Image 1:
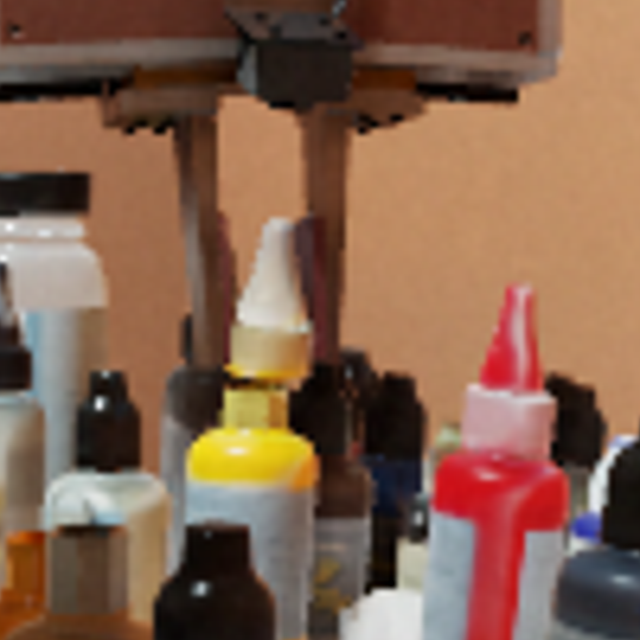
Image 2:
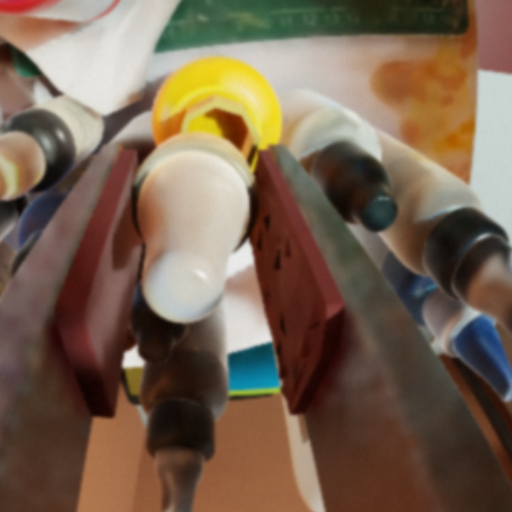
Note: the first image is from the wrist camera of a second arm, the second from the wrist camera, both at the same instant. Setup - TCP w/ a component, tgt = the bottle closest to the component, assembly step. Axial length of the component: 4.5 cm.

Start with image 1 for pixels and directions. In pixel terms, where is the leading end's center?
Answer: x=266, y=370
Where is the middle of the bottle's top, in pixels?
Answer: x=256, y=389
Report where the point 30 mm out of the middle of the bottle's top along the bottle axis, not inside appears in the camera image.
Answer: x=262, y=286
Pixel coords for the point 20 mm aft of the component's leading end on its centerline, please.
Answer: x=272, y=305
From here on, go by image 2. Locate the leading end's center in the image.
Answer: x=196, y=186
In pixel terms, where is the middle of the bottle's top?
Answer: x=218, y=142
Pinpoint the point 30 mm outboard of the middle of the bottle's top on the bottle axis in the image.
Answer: x=222, y=197
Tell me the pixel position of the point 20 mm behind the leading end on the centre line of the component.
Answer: x=192, y=213
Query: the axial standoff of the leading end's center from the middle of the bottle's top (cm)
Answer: 0.5 cm
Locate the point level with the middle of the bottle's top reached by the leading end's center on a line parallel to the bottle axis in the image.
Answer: x=197, y=178
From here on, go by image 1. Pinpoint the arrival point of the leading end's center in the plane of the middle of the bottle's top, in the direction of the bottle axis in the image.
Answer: x=265, y=386
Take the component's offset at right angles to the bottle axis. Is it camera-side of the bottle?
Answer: No.
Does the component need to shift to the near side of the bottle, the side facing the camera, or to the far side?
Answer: near
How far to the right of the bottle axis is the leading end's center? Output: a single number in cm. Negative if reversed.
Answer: 0.2
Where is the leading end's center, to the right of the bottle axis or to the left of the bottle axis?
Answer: right
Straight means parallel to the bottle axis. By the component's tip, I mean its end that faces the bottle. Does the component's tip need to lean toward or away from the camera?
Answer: It needs to lean toward the camera.
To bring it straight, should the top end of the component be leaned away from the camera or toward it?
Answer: Lean it 9 degrees away from the camera.
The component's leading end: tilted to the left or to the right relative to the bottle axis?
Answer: left
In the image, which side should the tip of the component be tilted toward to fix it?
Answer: Right
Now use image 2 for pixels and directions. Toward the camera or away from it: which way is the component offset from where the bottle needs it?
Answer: Away
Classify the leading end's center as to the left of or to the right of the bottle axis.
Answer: left
